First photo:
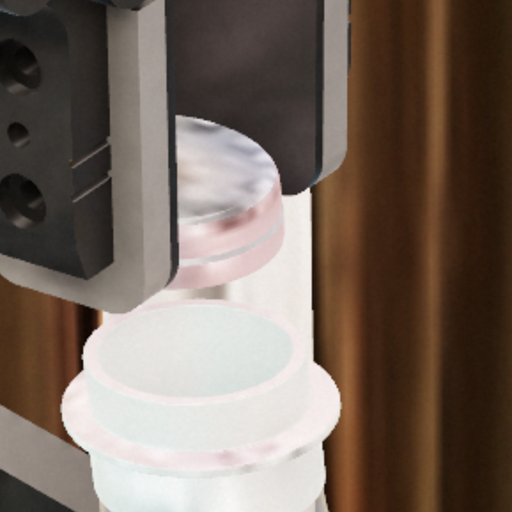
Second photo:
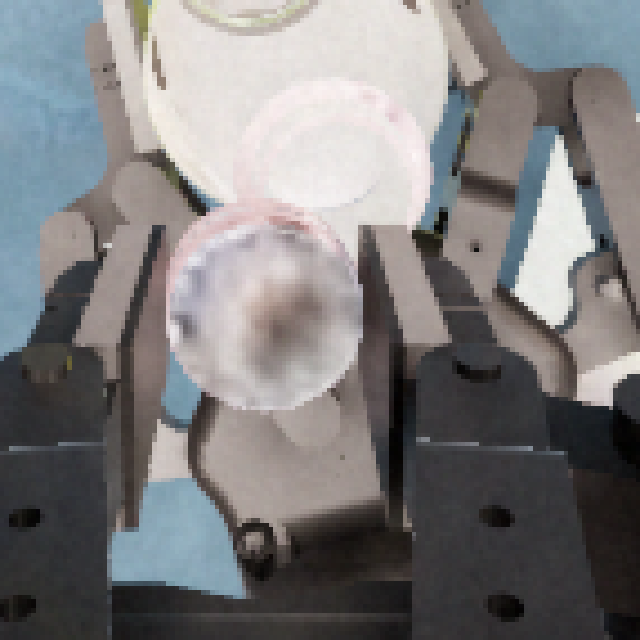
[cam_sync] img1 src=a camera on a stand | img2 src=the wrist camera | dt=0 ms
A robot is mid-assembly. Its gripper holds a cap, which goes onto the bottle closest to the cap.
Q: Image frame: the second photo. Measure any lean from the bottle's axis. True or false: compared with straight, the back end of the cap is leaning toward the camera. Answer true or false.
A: true

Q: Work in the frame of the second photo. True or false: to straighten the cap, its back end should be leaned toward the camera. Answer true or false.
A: false

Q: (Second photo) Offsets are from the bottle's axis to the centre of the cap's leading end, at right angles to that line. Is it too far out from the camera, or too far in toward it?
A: Too far out from the camera, 11.2 mm.

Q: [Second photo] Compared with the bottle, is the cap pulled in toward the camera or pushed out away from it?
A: Pushed out

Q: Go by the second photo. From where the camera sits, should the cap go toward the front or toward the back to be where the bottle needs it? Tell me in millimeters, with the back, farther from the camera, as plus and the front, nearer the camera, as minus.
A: -11.2 mm

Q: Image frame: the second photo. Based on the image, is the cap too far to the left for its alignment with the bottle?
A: Yes

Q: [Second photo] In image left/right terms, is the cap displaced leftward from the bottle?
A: Yes

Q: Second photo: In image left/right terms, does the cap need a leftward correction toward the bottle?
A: No
